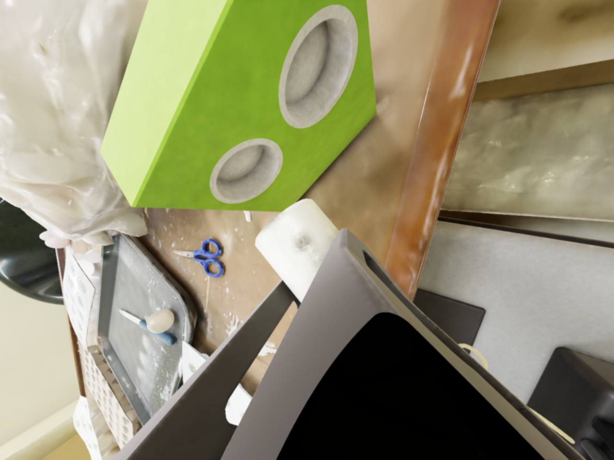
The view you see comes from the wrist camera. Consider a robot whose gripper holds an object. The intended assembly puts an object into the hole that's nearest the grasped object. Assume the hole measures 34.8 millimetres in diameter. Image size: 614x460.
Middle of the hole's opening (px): (250, 175)
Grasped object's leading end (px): (283, 220)
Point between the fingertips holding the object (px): (324, 257)
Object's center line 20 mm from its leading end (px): (310, 253)
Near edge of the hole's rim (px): (233, 153)
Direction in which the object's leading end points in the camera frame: [-0.64, -0.77, 0.07]
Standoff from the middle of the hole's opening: 29.8 mm
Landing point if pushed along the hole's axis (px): (248, 177)
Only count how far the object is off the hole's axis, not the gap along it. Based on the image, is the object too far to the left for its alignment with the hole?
Yes
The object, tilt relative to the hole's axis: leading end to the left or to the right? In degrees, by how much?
0 degrees
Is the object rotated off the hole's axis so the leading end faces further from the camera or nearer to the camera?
Nearer
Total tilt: 8 degrees
